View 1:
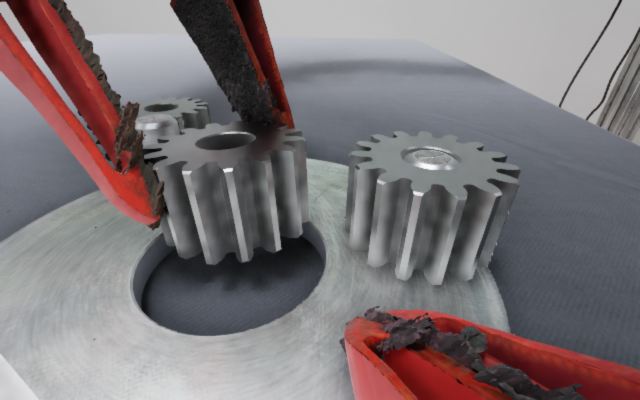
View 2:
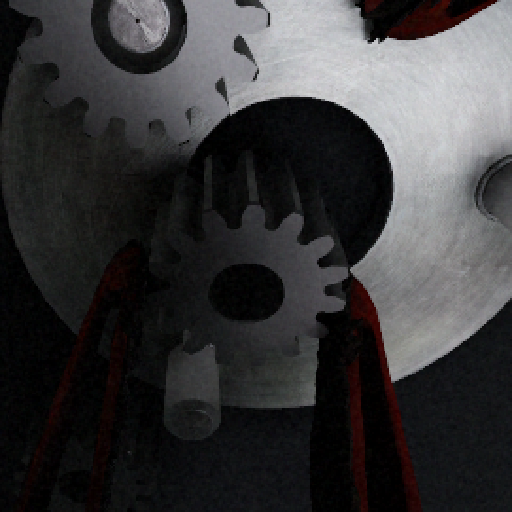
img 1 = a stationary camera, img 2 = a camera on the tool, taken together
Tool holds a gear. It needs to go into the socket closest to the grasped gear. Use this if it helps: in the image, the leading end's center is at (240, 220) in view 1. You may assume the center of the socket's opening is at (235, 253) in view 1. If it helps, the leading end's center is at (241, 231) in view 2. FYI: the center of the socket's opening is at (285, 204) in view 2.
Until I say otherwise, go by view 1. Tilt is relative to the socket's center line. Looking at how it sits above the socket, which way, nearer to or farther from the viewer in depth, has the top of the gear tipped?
Away from the viewer

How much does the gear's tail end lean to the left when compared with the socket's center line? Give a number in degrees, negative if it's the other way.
2

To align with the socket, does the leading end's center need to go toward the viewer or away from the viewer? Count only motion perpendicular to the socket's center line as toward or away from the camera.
toward

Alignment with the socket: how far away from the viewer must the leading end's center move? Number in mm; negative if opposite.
-11.7

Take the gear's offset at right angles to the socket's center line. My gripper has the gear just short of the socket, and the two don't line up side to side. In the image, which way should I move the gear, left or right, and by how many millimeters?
Left, 3.0 mm

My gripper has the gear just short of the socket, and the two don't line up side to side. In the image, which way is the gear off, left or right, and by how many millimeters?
Right, 3.0 mm
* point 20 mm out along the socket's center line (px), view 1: (224, 190)
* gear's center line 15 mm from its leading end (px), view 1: (232, 175)
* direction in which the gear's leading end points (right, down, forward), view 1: [0.04, 0.88, 0.48]
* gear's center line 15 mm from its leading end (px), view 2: (244, 266)
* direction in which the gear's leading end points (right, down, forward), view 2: [0.03, -0.58, 0.81]
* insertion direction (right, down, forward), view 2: [0.01, -0.53, 0.85]
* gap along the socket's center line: 2.8 mm
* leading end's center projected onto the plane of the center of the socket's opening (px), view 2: (240, 225)
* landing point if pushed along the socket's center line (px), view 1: (241, 227)

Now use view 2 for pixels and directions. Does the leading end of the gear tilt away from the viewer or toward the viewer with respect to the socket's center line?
toward
